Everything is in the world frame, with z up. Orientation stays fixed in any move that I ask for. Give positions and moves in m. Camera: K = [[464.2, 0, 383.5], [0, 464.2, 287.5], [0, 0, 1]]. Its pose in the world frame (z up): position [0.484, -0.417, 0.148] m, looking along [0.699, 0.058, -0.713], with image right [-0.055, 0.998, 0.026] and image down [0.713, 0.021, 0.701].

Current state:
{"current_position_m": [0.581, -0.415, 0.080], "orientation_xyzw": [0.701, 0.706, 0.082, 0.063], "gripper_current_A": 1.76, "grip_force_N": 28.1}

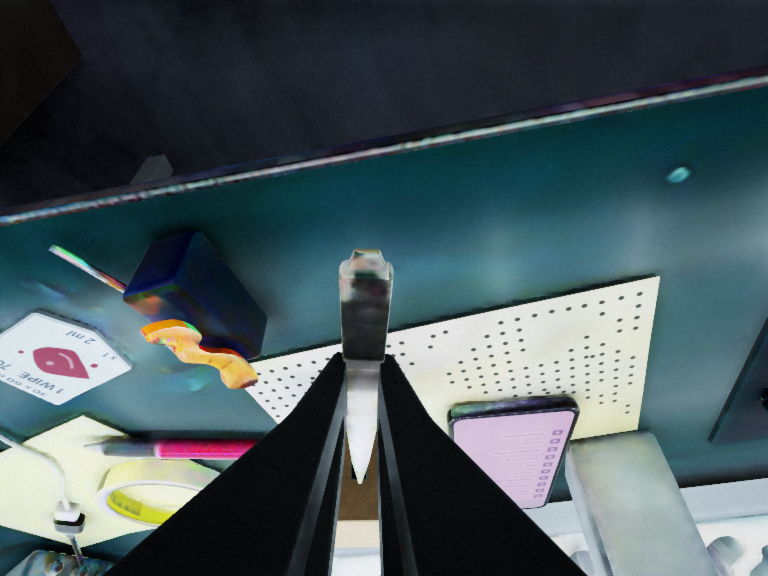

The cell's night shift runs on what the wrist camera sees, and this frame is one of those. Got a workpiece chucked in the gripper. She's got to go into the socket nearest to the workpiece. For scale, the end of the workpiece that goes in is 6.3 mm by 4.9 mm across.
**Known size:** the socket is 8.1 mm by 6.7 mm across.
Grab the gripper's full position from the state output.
[0.581, -0.415, 0.080]
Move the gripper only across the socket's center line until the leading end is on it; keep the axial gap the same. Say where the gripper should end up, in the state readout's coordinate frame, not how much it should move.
[0.581, -0.415, 0.072]
